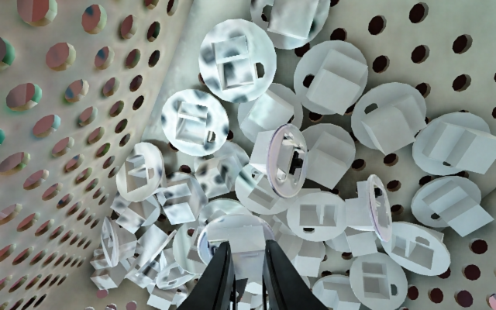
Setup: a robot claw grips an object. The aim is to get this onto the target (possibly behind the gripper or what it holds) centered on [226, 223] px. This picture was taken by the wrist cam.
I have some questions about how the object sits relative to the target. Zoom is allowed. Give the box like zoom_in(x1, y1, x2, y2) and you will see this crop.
zoom_in(130, 70, 370, 310)
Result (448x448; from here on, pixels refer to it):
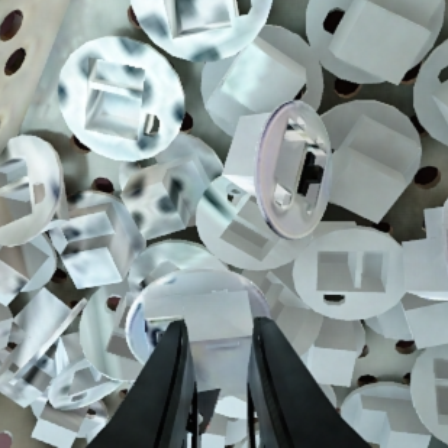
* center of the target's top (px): [180, 287]
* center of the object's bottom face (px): [199, 321]
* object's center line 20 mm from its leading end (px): [204, 396]
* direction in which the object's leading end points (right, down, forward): [-0.10, -0.39, 0.91]
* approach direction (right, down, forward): [0.11, -0.42, 0.90]
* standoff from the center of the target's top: 29.0 mm
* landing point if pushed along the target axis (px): [214, 247]
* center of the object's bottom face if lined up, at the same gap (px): [158, 364]
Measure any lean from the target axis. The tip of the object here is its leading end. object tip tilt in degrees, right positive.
-11
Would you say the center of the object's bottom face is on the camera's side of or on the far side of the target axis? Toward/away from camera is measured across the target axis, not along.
camera's side
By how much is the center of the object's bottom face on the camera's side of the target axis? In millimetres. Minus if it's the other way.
+17.8
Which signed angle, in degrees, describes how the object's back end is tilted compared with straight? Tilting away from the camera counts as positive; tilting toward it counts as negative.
-4°
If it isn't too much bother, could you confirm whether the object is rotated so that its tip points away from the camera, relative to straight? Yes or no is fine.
Yes
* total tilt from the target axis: 12°
